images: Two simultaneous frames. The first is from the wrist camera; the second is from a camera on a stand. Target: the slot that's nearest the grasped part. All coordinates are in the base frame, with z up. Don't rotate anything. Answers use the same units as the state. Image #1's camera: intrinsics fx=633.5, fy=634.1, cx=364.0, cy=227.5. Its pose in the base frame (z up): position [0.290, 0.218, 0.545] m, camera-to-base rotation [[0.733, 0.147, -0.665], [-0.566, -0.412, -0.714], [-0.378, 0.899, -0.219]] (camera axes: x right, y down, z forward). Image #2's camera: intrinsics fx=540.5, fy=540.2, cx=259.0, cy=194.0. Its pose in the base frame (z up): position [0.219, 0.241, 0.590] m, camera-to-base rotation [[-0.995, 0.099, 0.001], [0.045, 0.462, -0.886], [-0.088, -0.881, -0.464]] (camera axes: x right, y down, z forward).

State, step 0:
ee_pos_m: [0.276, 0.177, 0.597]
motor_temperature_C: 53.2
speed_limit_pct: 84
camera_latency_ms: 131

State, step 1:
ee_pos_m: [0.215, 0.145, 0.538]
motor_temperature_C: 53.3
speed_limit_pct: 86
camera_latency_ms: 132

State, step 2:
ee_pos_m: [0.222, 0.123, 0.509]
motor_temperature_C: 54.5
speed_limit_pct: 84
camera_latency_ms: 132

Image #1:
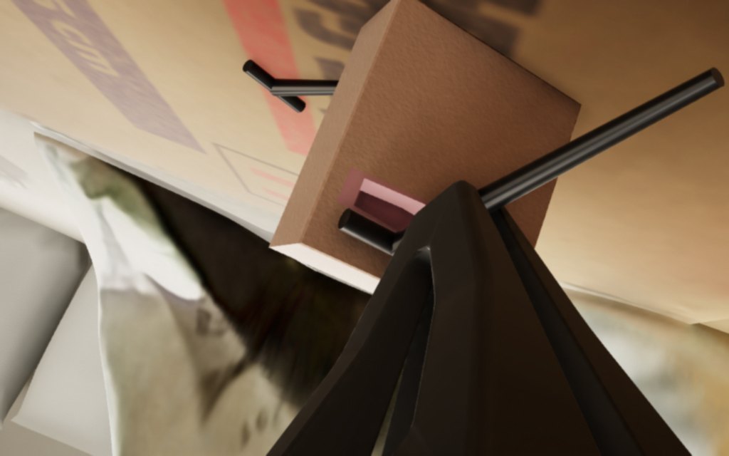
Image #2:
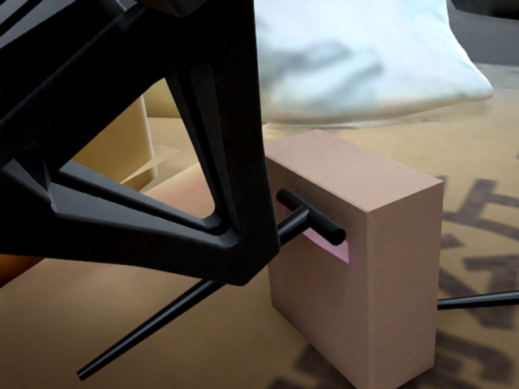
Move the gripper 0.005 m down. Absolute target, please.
[0.222, 0.123, 0.504]

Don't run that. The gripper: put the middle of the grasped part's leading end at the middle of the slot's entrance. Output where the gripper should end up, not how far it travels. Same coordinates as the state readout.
[0.222, 0.119, 0.500]
